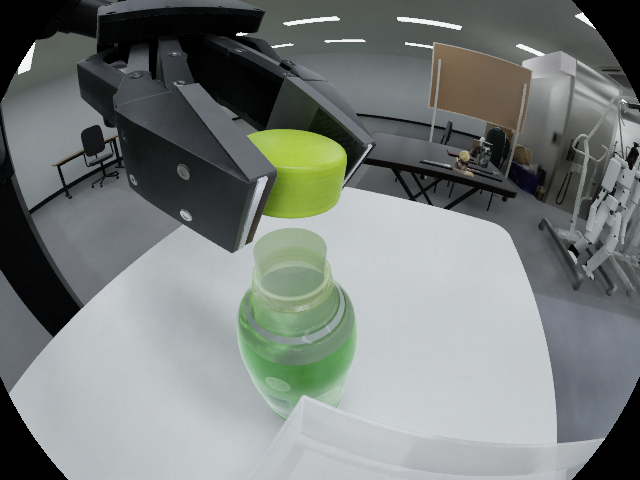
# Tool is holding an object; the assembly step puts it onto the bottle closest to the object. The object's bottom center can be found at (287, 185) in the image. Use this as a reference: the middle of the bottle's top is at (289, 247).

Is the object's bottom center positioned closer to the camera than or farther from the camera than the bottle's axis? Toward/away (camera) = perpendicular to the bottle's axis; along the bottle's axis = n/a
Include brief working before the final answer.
Bottom at (287, 185), bottle at (289, 247)
Gap along the axis ≈ 24.7 mm
Pushed straight on, it lands at (291, 255)
Its miss has a component of 7.2 px closer to the camera
Scale that way ≈ 1.84 px/mm
Offset = 7.2 / 1.84 = 3.9 mm
So: closer

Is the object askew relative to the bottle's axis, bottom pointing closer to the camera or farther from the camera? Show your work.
Bottom at (287, 185)
10 mm back along its center line: (289, 152)
If it were straight, that would be at (285, 150)
The difference has a component of 1.2 px closer to the camera
At about 0.96 px/mm, that's 1.2 / 0.96 = 1.2 mm
Its tail end leans asin(1.2 / 10) = 7° that way, so its bottom points farther from the camera
So: farther
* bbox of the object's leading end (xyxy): [232, 163, 341, 218]
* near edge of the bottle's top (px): (291, 273)
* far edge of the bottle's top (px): (288, 227)
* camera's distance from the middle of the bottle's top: 8.3 cm
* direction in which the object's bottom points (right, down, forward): [-0.13, 0.73, 0.67]
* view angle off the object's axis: 60°
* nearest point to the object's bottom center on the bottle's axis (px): (285, 180)
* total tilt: 9°
